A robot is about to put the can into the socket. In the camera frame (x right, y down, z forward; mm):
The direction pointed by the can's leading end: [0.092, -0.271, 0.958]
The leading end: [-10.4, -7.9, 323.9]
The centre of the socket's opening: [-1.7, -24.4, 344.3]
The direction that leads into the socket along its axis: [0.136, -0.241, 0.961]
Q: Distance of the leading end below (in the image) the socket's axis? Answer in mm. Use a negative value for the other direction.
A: 11.1
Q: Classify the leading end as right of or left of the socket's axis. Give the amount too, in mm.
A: left, 5.4 mm
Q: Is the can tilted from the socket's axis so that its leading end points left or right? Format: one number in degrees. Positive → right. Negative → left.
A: -2.5
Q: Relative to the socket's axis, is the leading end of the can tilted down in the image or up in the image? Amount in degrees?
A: up, 1.7°
